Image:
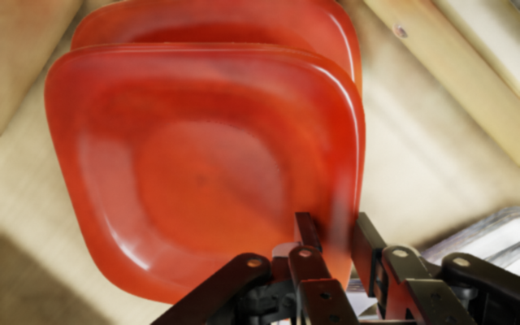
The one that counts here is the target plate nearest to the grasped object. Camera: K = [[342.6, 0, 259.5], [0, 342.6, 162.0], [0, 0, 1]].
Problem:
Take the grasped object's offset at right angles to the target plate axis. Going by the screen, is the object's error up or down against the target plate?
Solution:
The error is down on the screen.
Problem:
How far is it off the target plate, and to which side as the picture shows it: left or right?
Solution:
1.8 mm to the right
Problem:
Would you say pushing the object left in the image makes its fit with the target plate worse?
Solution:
No
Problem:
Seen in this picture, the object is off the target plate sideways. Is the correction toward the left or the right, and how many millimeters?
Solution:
Toward the left, 1.8 mm
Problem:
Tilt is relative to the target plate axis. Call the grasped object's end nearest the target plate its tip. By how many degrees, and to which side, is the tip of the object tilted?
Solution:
3° to the right
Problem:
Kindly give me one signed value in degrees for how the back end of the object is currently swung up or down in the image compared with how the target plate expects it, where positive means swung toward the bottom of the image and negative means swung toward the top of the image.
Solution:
+7°
